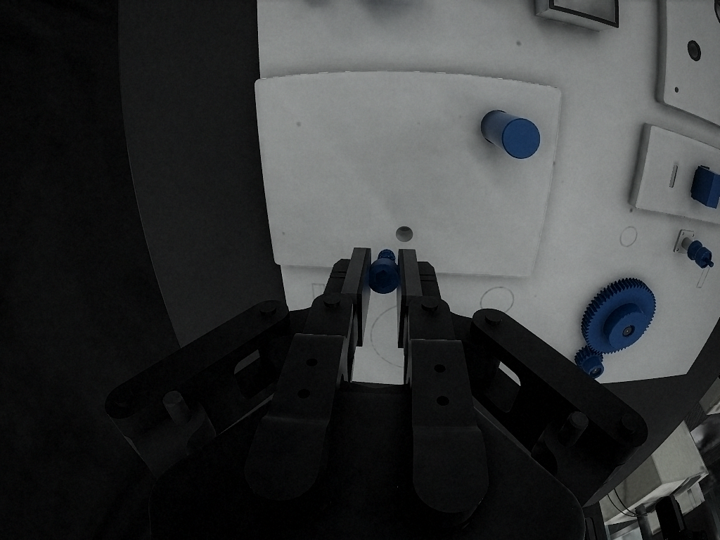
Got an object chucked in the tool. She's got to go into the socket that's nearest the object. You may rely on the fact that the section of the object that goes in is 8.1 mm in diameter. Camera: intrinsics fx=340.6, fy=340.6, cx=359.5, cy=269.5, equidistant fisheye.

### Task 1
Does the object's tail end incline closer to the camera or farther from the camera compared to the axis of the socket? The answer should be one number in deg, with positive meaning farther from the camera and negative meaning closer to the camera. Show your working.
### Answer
Leading end at (386, 257)
20 mm back along its center line: (384, 272)
If it were straight, that would be at (383, 280)
The difference has a component of 7.5 px closer to the camera
At about 2.06 px/mm, that's 7.5 / 2.06 = 3.6 mm
Its tail end leans asin(3.6 / 20) = 10° that way, so its leading end points farther from the camera
Answer: -10

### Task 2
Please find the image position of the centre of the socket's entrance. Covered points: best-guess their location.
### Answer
(404, 234)

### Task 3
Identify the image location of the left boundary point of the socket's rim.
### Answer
(395, 233)

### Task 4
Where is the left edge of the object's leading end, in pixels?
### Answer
(377, 256)

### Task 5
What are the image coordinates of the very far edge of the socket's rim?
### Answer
(403, 242)

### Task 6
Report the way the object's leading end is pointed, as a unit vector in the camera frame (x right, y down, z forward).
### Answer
[0.12, -0.34, 0.93]

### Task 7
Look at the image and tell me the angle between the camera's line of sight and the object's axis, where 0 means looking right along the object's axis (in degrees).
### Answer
18

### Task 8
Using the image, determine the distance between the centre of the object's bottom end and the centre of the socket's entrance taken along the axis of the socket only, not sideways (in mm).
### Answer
24.4

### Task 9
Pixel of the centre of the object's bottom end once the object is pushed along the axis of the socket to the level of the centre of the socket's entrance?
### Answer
(389, 235)

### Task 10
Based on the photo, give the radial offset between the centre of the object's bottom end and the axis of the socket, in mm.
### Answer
7.9
